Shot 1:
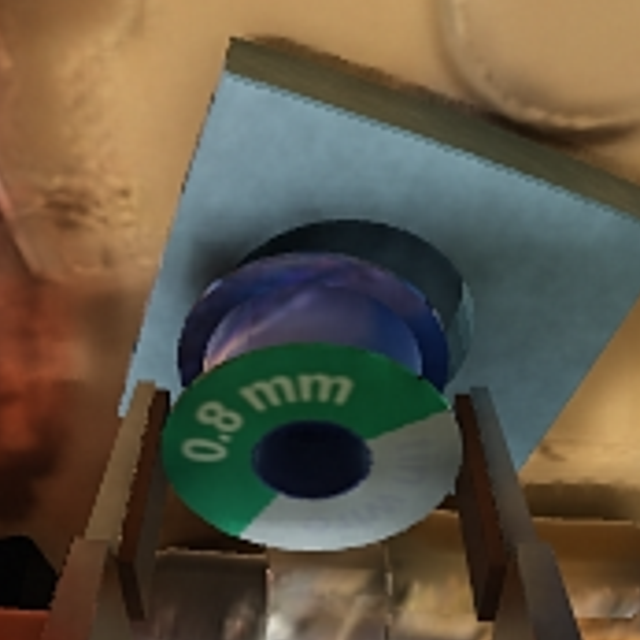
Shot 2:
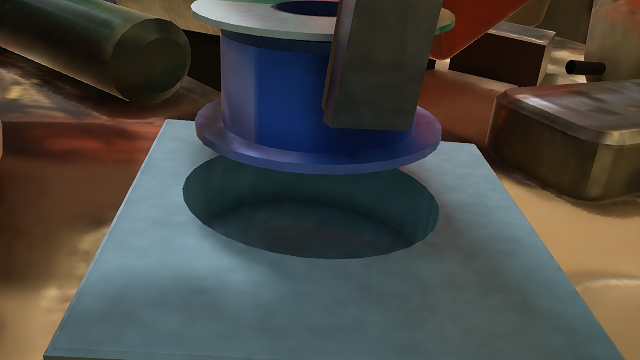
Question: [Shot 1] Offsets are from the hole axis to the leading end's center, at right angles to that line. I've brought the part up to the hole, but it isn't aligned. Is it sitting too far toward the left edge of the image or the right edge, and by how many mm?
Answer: The left edge, 6.8 mm

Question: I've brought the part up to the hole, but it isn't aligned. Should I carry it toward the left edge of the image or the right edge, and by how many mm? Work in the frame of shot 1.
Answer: The right edge, 6.8 mm

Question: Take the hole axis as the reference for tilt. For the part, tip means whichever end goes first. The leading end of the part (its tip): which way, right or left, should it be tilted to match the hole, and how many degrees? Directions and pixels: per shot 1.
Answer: Left, 2.0°

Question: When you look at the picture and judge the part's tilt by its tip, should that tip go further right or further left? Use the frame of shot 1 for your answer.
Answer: The tip should go further left.

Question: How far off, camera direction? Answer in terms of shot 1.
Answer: 3.3 mm too close to the camera.

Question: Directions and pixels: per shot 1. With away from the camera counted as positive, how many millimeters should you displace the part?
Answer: 3.3 mm

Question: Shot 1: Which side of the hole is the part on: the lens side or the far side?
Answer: the lens side

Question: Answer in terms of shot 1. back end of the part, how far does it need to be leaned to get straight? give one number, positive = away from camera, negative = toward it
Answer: -2.9°
